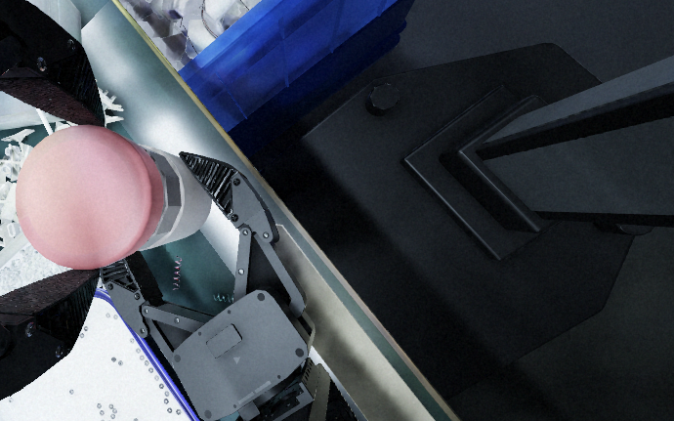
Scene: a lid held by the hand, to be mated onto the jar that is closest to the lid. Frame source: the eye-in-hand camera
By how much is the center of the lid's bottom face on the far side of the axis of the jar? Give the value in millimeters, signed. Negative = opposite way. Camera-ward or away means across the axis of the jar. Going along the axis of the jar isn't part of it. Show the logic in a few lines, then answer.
Leading end at [102, 197], jar at [115, 196]
Gap along the axis ≈ 6.5 mm
Pushed straight on, it lands at [108, 197]
Its miss has a component of 7.1 px to the far side
Scale that way ≈ 1.39 px/mm
Offset = 7.1 / 1.39 = 5.1 mm
So: +5.1
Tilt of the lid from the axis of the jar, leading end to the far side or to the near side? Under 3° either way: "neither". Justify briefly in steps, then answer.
If it were straight, the lid would be seen about 34° from end-on
It's seen about 26° from end-on
Its back end leans 34 - 26 = 8° to the near side, so its leading end points to the far side
So: Far side
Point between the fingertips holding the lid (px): [104, 197]
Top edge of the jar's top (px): [117, 140]
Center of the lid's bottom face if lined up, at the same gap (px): [109, 196]
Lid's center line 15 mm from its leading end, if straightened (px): [86, 196]
